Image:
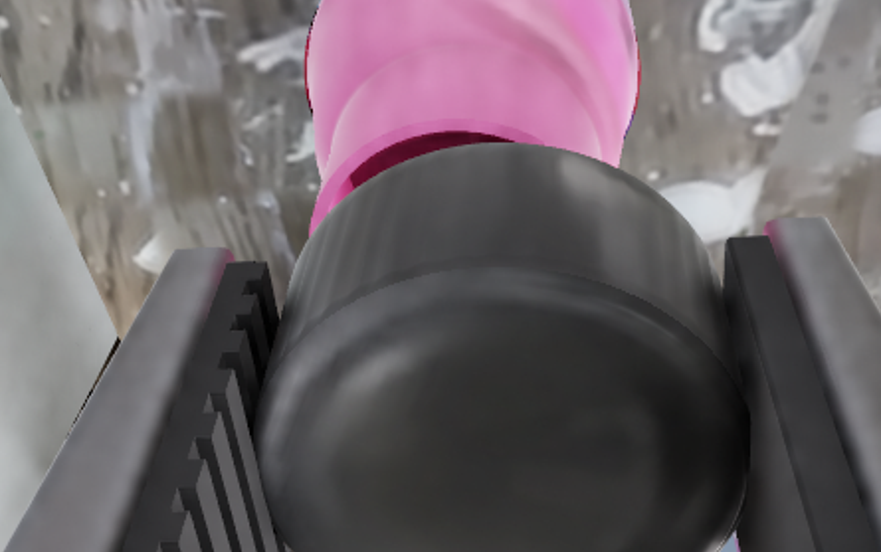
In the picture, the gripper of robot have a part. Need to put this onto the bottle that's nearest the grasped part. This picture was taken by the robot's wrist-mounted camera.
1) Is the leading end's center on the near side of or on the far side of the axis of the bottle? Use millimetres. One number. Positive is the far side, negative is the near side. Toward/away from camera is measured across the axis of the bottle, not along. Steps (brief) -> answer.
Leading end at (504, 334), bottle at (459, 254)
Gap along the axis ≈ 14.3 mm
Pushed straight on, it lands at (505, 239)
Its miss has a component of 16.3 px to the near side
Scale that way ≈ 9.09 px/mm
Offset = 16.3 / 9.09 = 1.8 mm
So: -1.8
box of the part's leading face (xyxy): [286, 139, 723, 493]
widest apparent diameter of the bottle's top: 303 px
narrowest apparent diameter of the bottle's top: 251 px
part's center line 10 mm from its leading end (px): (502, 414)
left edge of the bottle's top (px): (307, 248)
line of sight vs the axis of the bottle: 33 deg
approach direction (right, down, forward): [0.03, -0.55, 0.84]
